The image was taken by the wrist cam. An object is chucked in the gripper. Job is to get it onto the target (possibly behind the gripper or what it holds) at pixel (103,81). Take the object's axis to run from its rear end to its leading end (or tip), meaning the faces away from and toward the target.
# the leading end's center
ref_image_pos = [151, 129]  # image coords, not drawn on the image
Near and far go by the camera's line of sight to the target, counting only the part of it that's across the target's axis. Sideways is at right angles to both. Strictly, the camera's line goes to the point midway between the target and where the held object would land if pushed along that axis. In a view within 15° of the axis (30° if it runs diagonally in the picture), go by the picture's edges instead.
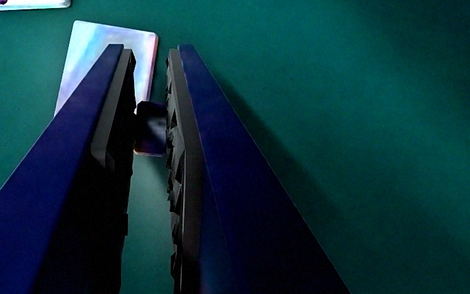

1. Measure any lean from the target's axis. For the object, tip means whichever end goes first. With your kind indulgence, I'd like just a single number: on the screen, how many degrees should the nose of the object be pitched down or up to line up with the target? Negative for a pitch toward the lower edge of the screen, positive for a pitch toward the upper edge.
+7°
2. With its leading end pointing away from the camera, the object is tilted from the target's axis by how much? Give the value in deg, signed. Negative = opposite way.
8
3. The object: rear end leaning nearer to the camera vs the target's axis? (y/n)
yes
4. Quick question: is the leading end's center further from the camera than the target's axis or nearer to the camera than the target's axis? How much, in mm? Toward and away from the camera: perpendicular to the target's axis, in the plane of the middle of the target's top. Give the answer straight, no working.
24.2 mm nearer
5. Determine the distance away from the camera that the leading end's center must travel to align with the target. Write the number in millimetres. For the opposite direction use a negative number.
24.2
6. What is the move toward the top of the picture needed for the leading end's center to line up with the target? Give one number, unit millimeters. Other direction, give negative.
5.1
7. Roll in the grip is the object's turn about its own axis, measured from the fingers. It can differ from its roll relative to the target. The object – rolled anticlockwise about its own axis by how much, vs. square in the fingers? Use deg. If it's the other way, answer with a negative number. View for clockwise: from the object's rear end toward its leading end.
-6
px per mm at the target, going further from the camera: 3.0
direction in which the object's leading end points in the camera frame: [-0.01, 0.20, 0.98]
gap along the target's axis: 15.0 mm
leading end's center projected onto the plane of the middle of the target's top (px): [160, 133]
